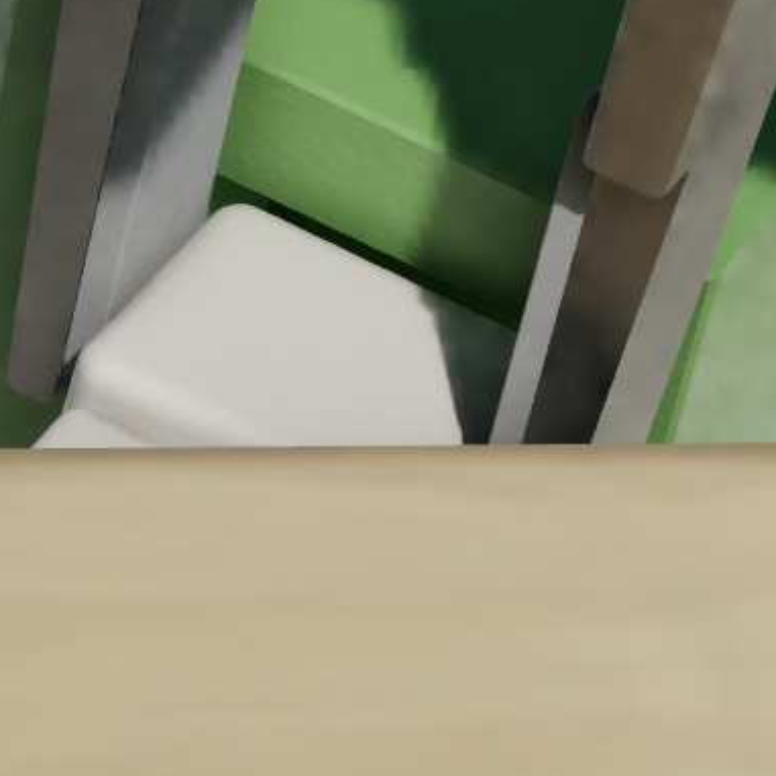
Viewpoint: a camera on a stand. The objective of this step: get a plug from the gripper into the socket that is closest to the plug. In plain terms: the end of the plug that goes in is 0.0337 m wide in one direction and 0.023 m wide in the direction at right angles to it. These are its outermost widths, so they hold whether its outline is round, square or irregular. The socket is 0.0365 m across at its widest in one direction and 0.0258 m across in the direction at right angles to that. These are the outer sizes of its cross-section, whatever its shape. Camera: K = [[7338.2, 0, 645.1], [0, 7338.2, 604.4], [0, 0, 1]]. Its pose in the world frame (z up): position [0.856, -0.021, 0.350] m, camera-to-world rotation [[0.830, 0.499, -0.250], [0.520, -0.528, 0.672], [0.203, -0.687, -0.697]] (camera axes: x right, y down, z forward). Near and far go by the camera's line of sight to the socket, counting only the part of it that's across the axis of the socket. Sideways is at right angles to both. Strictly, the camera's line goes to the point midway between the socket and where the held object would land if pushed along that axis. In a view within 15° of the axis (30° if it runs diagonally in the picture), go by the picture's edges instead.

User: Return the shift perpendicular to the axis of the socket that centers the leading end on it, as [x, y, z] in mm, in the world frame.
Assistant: [-2.2, -0.3, -3.0]

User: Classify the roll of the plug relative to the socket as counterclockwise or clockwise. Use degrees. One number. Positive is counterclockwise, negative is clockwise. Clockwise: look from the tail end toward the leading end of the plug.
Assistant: -1

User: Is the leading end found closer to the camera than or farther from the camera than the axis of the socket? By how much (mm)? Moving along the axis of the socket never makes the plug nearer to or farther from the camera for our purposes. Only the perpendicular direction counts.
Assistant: Closer, 4 mm

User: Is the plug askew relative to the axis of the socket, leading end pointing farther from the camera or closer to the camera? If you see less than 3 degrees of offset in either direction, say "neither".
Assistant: Farther

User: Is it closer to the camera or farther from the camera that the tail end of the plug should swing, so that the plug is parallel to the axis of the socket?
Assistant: Farther

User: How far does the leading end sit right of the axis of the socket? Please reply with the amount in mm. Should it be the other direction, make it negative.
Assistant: +1

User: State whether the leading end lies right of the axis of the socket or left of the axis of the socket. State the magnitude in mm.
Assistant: Right, 1 mm

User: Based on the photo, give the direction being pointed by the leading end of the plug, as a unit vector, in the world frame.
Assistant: [-0.13, 0.99, -0.11]

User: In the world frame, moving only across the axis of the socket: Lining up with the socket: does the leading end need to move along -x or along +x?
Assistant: -x

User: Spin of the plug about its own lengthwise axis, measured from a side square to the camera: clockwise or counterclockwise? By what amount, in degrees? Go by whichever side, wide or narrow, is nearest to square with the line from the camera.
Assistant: Counterclockwise, 19 degrees

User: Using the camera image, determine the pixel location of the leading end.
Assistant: (373, 373)

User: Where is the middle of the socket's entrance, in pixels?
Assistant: (362, 364)

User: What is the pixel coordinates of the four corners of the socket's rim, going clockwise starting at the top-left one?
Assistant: (198, 164), (580, 346), (523, 560), (152, 381)

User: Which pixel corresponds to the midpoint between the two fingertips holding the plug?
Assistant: (314, 445)

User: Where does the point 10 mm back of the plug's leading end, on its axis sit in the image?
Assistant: (324, 430)

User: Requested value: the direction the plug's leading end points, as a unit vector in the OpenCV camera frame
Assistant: [0.38, -0.51, 0.77]

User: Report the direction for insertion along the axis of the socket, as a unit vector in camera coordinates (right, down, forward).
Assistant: [0.42, -0.58, 0.70]

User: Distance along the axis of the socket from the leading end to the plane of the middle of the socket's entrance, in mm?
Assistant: 4 mm

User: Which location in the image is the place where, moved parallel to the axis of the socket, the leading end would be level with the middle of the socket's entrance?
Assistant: (391, 350)

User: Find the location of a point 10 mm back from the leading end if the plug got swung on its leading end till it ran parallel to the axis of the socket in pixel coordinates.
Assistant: (320, 440)
